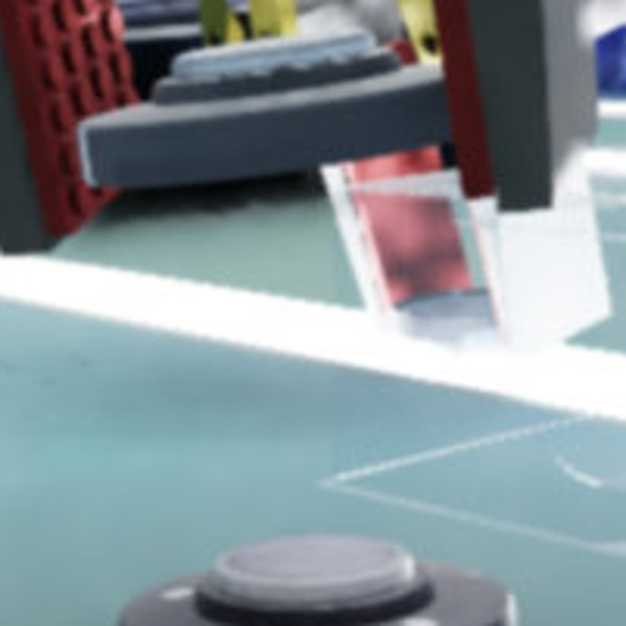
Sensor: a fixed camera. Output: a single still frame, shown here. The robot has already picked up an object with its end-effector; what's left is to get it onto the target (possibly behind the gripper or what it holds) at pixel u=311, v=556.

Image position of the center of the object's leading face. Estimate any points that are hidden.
[286, 153]

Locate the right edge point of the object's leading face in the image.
[490, 124]

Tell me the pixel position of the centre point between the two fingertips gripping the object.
[295, 165]

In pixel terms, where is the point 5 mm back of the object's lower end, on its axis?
[278, 96]

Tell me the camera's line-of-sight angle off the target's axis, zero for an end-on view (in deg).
75.2°

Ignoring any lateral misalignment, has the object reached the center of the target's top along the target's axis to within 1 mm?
no

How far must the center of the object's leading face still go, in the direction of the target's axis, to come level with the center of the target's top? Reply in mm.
36.2 mm

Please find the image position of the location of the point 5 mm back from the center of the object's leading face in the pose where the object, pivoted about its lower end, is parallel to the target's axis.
[283, 96]

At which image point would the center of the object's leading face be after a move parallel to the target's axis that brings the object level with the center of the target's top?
[306, 549]

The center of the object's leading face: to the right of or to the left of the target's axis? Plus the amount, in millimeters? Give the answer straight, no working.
left, 0.4 mm

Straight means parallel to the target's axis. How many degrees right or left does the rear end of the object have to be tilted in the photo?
4.9° right.

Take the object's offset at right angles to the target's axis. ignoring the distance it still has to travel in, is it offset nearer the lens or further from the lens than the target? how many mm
further from the lens, 2.5 mm
